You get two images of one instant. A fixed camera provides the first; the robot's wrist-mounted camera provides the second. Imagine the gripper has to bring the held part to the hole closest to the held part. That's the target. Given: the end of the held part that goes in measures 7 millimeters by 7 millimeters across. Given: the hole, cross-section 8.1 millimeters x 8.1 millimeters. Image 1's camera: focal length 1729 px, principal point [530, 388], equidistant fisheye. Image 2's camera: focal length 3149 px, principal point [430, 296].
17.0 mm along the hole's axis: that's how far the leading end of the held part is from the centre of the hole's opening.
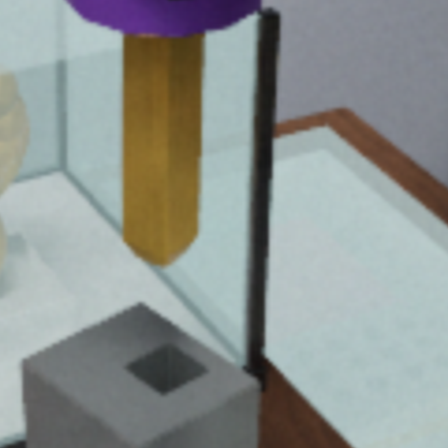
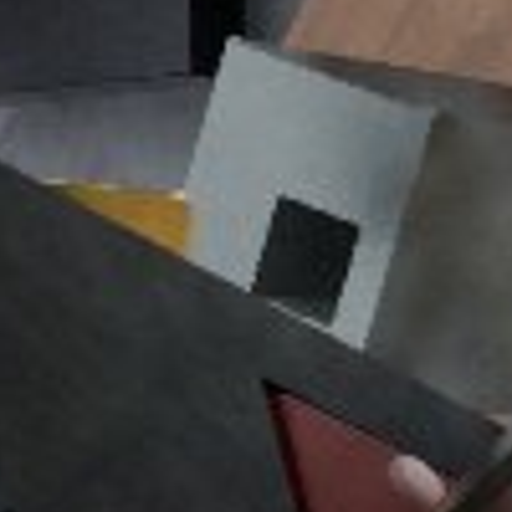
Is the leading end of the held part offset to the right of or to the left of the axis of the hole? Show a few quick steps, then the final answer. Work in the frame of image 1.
Leading end at [160, 256], hole at [166, 368]
Gap along the axis ≈ 17.0 mm
Pushed straight in, it lands at [160, 368]
Its miss has a component of 5.5 px to the left
Scale that way ≈ 7.77 px/mm
Offset = 5.5 / 7.77 = 0.7 mm
Answer: left
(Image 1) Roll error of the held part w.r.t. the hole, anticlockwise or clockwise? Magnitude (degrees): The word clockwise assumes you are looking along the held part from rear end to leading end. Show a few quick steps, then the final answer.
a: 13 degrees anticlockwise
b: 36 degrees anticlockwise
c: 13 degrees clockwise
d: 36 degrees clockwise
Across its leading end, its midline runs from [142, 249] to [179, 263]
Matched to the hole, that would run from [145, 246] to [175, 266]
So it's rolled about 13° anticlockwise
Answer: a
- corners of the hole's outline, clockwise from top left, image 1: [121, 366], [169, 342], [210, 370], [162, 396]
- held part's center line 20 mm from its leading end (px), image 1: [162, 112]
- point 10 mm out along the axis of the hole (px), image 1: [166, 304]
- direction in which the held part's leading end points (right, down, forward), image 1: [-0.12, 0.79, 0.59]
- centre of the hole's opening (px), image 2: [305, 260]
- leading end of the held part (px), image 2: [168, 241]
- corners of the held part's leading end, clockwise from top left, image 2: [140, 198], [204, 204], [197, 284], [133, 277]
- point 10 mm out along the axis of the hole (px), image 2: [228, 255]
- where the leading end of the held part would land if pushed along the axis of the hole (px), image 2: [302, 251]
